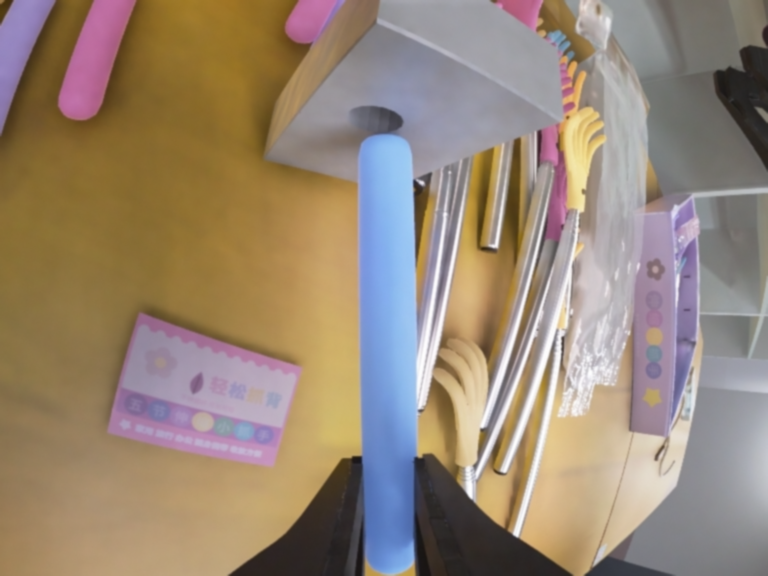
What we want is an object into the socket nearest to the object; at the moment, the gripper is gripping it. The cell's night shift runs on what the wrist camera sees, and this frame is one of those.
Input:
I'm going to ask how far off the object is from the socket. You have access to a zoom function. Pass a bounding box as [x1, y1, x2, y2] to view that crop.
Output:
[180, 0, 500, 320]
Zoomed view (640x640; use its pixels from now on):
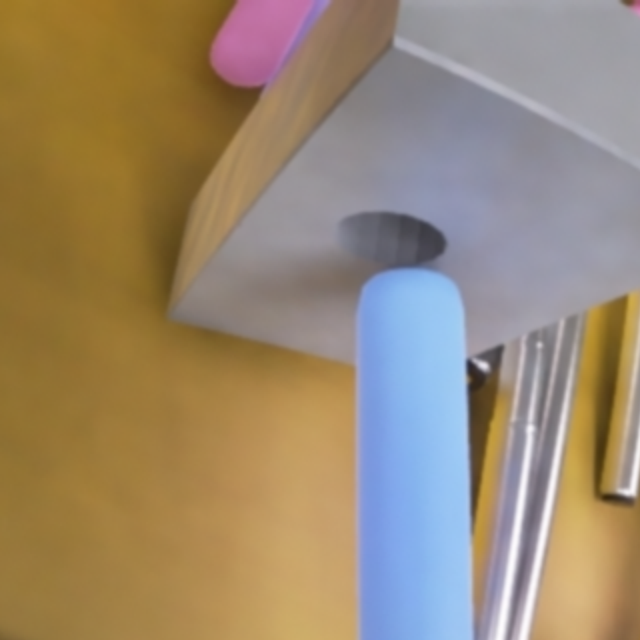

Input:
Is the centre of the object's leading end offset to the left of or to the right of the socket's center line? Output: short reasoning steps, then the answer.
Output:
Leading end at x=409, y=286, socket at x=389, y=239
Gap along the axis ≈ 4.0 mm
Pushed straight in, it lands at x=413, y=257
Its miss has a component of 25.5 px to the right
Scale that way ≈ 8.28 px/mm
Offset = 25.5 / 8.28 = 3.1 mm
Answer: right

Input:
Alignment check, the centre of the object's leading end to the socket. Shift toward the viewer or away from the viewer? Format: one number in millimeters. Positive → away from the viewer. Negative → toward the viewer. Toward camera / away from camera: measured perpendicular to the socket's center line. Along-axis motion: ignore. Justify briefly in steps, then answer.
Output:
Leading end at x=409, y=286, socket at x=389, y=239
Gap along the axis ≈ 4.0 mm
Pushed straight in, it lands at x=413, y=257
Its miss has a component of 15.4 px away from the viewer
Scale that way ≈ 3.71 px/mm
Offset = 15.4 / 3.71 = 4.2 mm
Answer: -4.2

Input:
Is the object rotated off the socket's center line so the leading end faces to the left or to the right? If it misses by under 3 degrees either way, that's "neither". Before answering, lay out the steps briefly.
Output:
Leading end at x=409, y=286
30 mm back along its center line: x=413, y=529
If it were straight, that would be at x=381, y=527
The difference has a component of 32.2 px to the right
At about 8.78 px/mm, that's 32.2 / 8.78 = 3.7 mm
Its tail end leans asin(3.7 / 30) = 7° that way, so its leading end points to the left
Answer: left
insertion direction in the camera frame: [0.11, -0.99, 0.07]
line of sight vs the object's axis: 65 degrees
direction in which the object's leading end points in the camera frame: [-0.01, -1.00, 0.07]
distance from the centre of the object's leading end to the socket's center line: 5.2 mm
